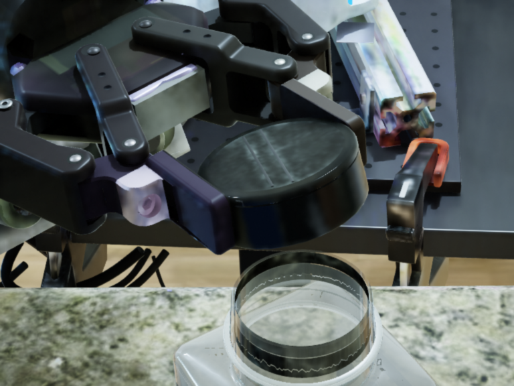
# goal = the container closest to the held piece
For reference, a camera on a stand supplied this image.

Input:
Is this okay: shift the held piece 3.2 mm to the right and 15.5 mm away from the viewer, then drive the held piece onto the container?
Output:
No. That move goes the wrong way. Swing the held piece's top 12.0 degrees to the right and 11.5 degrees toward the viewer, pivoting on its lower end. Shift the held piece 3.2 mm to the right and 15.5 mm toward the viewer. Then guide it straight on.
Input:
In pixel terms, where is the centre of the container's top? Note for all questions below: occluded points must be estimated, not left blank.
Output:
(301, 297)
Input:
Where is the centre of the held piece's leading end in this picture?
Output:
(289, 205)
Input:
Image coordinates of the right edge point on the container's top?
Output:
(373, 295)
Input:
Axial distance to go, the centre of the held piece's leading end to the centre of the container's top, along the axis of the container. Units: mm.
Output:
28.0 mm
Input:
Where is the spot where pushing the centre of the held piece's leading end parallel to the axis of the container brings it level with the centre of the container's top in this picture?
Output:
(291, 266)
